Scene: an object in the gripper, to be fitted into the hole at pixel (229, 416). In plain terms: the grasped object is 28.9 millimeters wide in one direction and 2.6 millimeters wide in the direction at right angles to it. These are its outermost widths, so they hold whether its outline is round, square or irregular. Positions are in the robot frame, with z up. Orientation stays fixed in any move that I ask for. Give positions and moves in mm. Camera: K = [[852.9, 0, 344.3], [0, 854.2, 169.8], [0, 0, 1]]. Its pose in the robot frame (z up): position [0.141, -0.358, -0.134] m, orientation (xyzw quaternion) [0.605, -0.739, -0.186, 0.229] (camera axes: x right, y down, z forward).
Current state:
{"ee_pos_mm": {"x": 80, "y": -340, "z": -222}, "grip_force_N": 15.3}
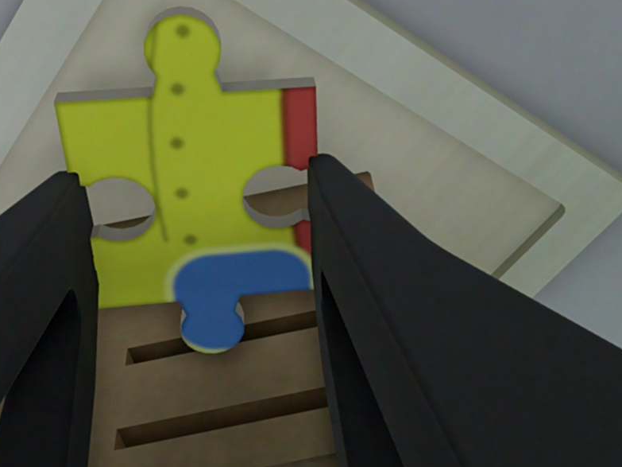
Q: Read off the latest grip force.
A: 15.3 N
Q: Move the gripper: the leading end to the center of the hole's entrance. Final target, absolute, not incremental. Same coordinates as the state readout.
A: {"x": 77, "y": -341, "z": -212}
